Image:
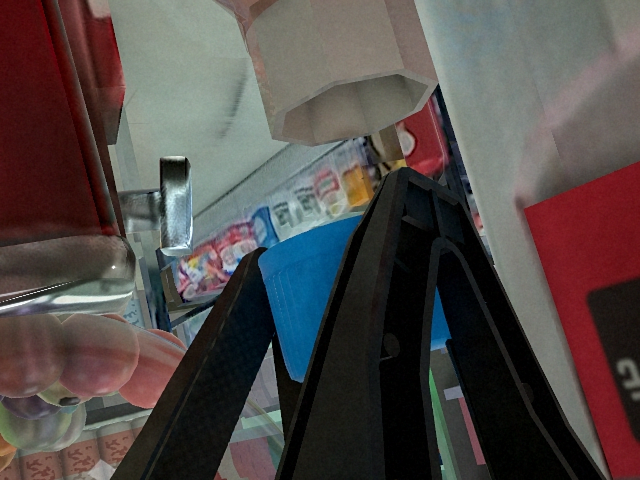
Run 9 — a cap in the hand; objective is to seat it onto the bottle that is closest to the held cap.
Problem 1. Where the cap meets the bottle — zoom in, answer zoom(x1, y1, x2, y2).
zoom(170, 20, 500, 350)
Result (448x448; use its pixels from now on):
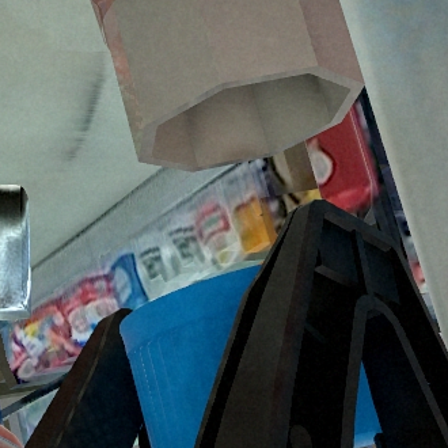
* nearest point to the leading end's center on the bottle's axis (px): [288, 264]
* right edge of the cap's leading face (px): [382, 261]
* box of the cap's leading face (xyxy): [118, 250, 382, 336]
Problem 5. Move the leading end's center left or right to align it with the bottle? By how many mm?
5 mm right
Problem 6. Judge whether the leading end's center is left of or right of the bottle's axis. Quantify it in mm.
5 mm left
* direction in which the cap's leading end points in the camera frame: [-0.24, -0.95, 0.20]
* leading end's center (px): [250, 296]
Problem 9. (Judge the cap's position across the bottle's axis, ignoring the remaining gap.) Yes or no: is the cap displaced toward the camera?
No
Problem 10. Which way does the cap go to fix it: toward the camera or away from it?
Toward the camera, 12 mm.
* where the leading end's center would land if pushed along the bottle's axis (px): [216, 169]
